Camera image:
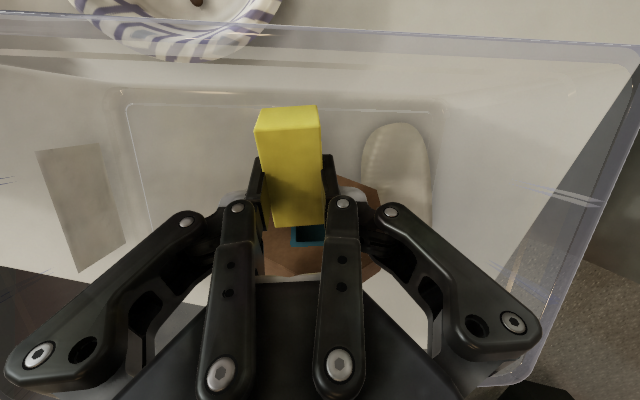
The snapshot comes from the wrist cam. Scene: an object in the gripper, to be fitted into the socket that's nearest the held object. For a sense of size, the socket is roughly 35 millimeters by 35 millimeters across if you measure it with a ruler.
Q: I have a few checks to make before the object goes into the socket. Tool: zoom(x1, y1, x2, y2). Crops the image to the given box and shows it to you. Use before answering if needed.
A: zoom(230, 70, 430, 270)
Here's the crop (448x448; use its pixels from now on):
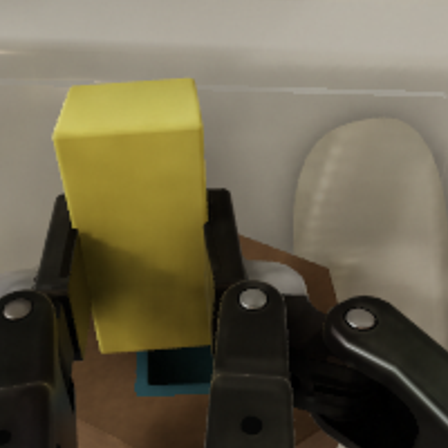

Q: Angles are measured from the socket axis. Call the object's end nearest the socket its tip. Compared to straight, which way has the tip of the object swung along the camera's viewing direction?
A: Toward the camera

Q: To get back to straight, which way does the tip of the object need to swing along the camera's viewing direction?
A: Away from the camera

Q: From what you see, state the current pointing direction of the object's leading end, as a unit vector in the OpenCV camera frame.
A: [0.05, 0.78, 0.62]

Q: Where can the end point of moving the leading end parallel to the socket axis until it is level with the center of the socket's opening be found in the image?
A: (157, 330)

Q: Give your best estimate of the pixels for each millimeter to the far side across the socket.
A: 2.8

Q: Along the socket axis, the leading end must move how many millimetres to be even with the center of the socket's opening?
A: 7.7 mm

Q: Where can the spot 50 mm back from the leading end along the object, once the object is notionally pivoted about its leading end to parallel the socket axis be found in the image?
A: (152, 174)

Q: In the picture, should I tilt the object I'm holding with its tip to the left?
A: Yes

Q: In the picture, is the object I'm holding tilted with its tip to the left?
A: No

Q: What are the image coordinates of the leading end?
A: (157, 314)

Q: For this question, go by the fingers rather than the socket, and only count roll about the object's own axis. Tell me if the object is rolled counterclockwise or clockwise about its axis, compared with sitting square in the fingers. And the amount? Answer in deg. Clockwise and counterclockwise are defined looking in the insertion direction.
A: counterclockwise, 0.5 degrees

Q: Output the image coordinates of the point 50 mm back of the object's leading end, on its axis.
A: (135, 146)

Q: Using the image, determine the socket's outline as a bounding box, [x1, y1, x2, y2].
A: [147, 283, 274, 385]

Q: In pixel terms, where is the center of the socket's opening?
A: (207, 330)

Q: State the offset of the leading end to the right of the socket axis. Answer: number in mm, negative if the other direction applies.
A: -14.5

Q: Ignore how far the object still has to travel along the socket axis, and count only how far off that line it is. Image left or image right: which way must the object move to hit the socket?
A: Image right

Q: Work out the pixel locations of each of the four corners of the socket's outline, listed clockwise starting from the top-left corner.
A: (147, 285), (258, 283), (274, 381), (147, 385)
